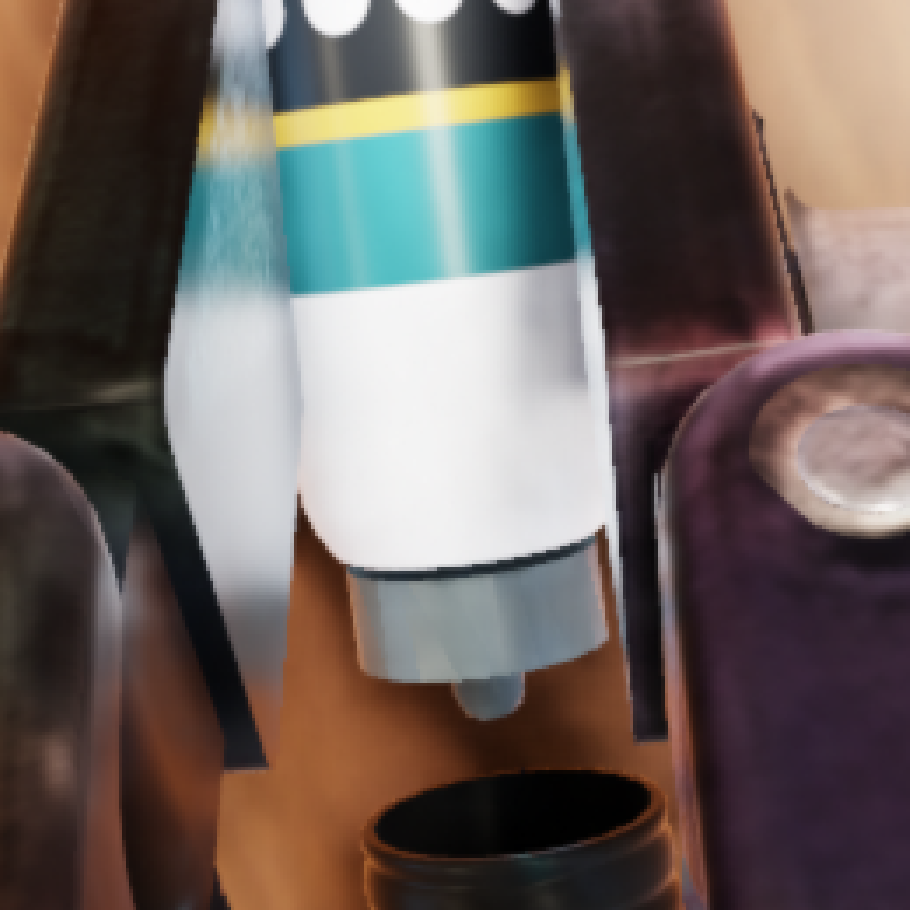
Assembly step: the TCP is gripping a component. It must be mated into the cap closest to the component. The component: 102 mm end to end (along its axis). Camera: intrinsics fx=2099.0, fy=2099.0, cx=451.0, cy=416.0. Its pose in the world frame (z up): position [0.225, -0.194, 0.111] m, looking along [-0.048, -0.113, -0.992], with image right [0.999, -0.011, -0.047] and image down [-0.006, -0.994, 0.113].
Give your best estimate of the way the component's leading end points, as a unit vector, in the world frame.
[0.12, -0.99, -0.01]
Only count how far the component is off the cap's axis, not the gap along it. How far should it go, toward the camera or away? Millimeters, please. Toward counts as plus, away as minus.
+1.8 mm
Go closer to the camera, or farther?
Closer.
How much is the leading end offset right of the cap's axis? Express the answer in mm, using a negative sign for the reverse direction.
-0.4
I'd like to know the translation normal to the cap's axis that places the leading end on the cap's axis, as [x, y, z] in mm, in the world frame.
[0.5, 0.1, 1.8]
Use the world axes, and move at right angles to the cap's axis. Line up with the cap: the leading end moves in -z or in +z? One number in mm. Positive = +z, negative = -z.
1.8
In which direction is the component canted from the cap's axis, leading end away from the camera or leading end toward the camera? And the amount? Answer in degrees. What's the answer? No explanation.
Away, 1°
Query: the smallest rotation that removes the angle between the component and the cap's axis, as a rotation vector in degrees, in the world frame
[-1, 0, 0]
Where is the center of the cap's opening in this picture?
[512, 811]
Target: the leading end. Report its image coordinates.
[493, 719]
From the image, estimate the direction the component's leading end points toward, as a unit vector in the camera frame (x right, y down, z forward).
[0.13, 0.99, 0.11]
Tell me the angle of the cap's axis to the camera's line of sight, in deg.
73°
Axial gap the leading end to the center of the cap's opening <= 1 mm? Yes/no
No
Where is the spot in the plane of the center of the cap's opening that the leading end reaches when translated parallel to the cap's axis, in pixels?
[504, 801]
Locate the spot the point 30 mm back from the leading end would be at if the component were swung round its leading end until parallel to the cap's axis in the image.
[419, 130]
